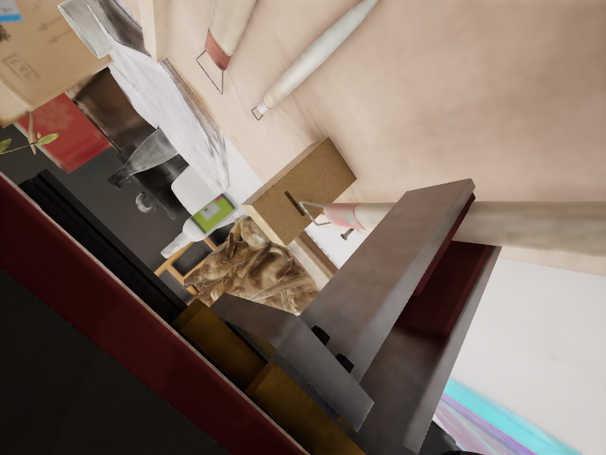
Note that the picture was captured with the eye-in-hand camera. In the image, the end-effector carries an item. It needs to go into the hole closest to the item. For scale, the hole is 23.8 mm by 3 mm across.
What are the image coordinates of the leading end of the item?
x=307, y=213
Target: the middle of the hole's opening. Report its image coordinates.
x=294, y=203
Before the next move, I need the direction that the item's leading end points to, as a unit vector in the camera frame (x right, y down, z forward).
[-0.41, -0.07, 0.91]
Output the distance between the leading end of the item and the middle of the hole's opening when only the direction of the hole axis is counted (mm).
22.1 mm
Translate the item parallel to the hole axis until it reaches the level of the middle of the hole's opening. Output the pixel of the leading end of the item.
x=295, y=212
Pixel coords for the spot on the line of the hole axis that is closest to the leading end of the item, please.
x=307, y=203
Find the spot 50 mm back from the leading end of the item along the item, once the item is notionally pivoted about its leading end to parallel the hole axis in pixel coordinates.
x=345, y=216
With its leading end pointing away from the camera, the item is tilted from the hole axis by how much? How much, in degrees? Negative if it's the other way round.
-1
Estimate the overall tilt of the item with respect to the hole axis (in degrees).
1°
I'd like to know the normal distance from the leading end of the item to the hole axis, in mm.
6.5 mm
